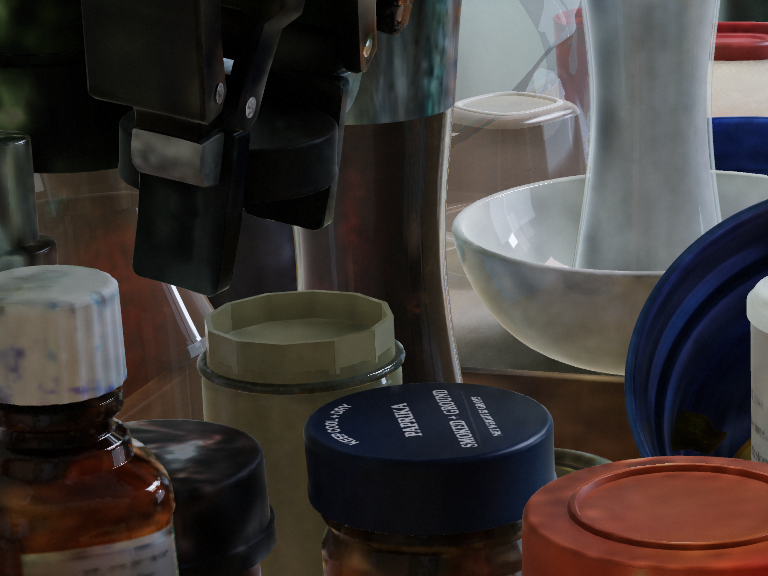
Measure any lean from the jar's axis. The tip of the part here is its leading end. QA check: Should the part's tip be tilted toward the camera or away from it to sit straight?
The tip should be tilted 2° toward the camera.
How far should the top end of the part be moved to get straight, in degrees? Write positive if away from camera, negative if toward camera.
+2°
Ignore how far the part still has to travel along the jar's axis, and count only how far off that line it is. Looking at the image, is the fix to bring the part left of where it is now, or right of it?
The fix is to bring it right.
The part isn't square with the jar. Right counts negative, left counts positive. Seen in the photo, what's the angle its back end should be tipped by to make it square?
4°
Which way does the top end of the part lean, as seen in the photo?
Right
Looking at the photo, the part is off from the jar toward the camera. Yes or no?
No
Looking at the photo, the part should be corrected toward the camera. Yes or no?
Yes
